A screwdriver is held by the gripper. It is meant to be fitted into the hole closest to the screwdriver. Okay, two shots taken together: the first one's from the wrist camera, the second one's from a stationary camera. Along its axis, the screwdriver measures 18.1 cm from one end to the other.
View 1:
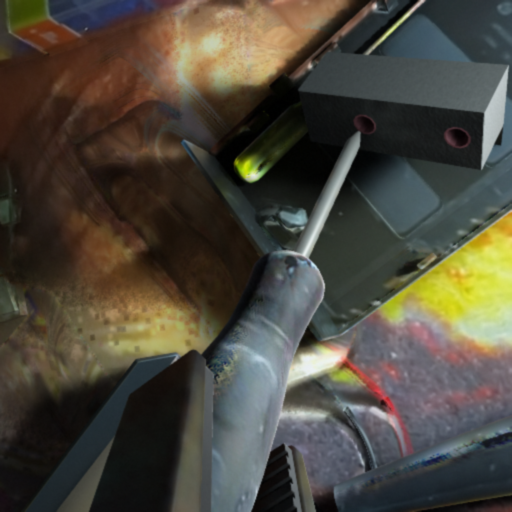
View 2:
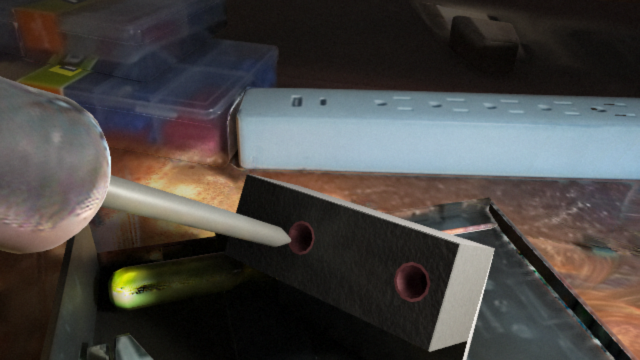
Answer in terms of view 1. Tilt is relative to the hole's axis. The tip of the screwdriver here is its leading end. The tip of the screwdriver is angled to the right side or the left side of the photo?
It is angled to the left side.
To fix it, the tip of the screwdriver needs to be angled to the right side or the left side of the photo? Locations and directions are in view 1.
It needs to be angled to the right side.
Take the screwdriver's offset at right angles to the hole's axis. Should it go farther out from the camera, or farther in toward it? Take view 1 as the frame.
Farther in toward the camera, 1.8 mm.
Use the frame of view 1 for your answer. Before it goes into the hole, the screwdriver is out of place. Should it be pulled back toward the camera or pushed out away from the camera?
Pulled back
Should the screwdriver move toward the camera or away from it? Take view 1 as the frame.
toward
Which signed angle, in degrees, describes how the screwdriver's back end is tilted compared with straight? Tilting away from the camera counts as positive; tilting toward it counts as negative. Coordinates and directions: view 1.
-12°
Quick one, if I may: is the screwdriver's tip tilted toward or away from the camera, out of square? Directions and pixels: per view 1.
Away
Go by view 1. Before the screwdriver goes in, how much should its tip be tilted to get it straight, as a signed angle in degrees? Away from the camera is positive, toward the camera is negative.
-12°
